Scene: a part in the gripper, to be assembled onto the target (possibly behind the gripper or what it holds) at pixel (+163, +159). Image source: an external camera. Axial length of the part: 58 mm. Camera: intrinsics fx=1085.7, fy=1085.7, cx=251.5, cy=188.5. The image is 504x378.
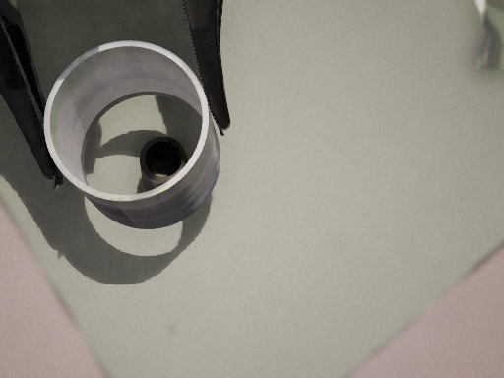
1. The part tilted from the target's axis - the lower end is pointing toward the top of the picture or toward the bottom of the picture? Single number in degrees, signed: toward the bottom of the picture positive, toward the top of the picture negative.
0
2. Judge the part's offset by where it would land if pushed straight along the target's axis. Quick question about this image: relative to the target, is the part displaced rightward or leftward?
It's displaced leftward.
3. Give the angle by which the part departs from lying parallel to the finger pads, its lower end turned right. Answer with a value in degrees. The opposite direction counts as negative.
0
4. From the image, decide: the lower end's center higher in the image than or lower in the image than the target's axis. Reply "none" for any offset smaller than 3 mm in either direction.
none
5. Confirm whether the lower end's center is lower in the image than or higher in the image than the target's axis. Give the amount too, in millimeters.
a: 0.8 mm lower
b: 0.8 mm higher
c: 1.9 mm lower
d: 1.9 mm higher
a
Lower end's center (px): (149, 159)
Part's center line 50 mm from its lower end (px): (129, 125)
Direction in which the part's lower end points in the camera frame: [0.04, 0.19, 0.98]
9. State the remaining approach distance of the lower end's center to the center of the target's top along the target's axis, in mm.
Unclear when looking along the axis: roughly 0 to 25 mm. A side view would help.
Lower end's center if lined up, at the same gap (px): (163, 157)
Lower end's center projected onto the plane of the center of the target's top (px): (149, 160)
